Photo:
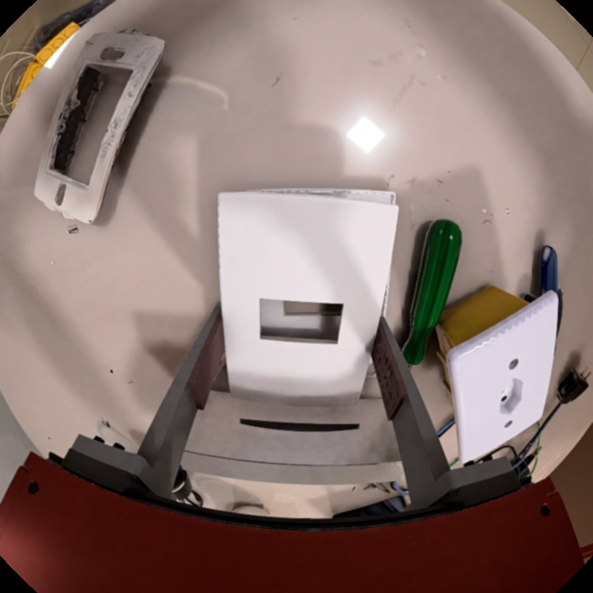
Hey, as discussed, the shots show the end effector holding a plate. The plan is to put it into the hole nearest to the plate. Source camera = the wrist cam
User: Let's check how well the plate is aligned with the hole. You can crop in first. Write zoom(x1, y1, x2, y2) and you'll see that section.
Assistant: zoom(120, 170, 430, 480)
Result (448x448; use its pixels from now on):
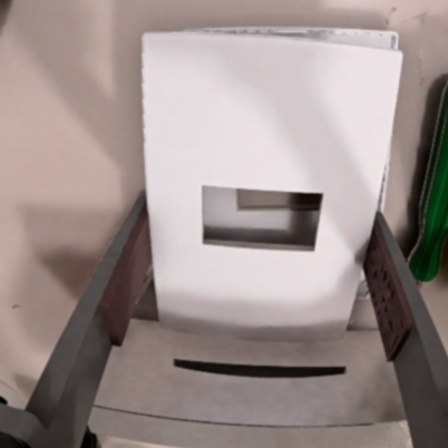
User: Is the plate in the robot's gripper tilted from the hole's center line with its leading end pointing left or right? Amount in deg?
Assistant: left, 1°
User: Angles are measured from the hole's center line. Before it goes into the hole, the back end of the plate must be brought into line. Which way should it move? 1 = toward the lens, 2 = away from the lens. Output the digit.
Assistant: 2
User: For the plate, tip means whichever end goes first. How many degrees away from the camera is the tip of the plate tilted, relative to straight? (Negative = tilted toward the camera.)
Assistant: 3°
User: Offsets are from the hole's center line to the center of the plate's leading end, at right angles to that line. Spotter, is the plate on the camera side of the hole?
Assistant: No
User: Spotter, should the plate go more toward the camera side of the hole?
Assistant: Yes
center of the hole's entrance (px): [259, 371]
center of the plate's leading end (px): [251, 336]
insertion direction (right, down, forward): [-0.04, 0.93, 0.37]
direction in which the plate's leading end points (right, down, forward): [-0.06, 0.91, 0.41]
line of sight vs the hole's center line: 41°
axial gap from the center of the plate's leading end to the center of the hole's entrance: 2.05 cm
